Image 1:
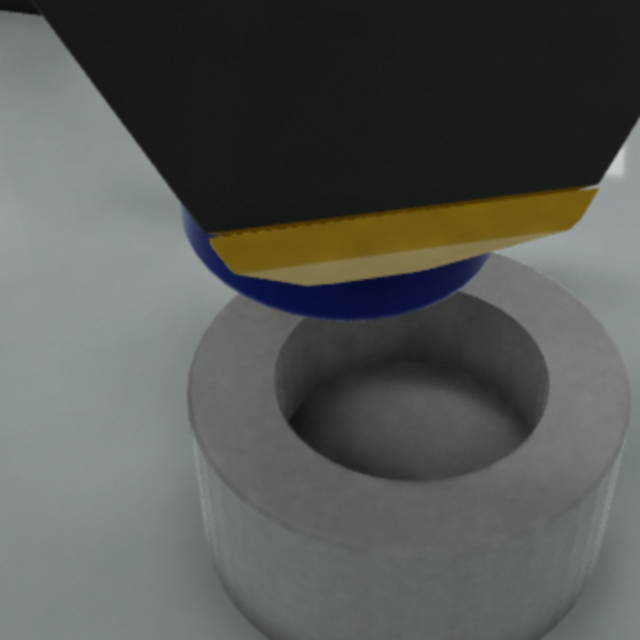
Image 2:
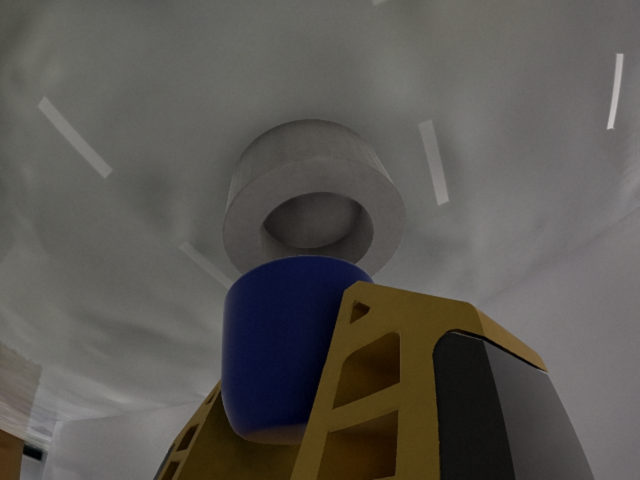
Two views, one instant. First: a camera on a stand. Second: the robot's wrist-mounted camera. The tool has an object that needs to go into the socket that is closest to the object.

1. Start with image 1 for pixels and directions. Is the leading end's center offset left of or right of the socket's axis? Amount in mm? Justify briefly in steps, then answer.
Leading end at (342, 221), socket at (413, 374)
Gap along the axis ≈ 33.0 mm
Pushed straight in, it lands at (344, 384)
Its miss has a component of 68.7 px left
Scale that way ≈ 6.23 px/mm
Offset = 68.7 / 6.23 = 11.0 mm
Answer: 11.0 mm left
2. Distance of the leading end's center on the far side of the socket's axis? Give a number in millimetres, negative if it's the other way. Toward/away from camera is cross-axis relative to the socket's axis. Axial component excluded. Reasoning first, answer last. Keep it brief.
Image 1: leading end at (342, 221), socket at (413, 374)
Image 2: leading end at (300, 302), socket at (316, 240)
Let g be the gap along the axis, d the offset away from image 1's camera, and s the offset to the right in image 1
s ≈ -11.0 mm
In image 1 it looks 21.1 mm out along the axis: 0.7 g + 0.71 d + 0.03 s = 21.1
In image 2 it looks 16.6 mm out along the axis: 0.68 g - 0.37 d + 0.63 s = 16.6
Solving: g = 33.2 mm, d = -2.6 mm
Answer: -2.6
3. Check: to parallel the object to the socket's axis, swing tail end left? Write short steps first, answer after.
Leading end at (342, 221)
10 mm back along its center line: (345, 164)
If it were straight, that would be at (342, 163)
The difference has a component of 3.3 px right
At about 7.46 px/mm, that's 3.3 / 7.46 = 0.4 mm
Its tail end leans asin(0.4 / 10) = 2° that way, so its leading end points left
Answer: Yes
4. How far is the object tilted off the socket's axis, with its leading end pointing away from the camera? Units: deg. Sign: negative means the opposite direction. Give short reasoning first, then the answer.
If it were straight, the object would be seen about 52° from end-on
It's seen about 51° from end-on
Its tail end leans 52 - 51 = 1° towards the camera, so its leading end points away from the camera
Answer: 1
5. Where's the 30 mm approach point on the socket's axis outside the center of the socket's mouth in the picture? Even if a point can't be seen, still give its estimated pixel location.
(419, 229)
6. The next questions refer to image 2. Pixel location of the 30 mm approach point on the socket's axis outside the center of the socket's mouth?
(328, 305)
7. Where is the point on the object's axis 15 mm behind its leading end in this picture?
(306, 348)
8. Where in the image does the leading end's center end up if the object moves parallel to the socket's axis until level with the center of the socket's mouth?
(293, 228)
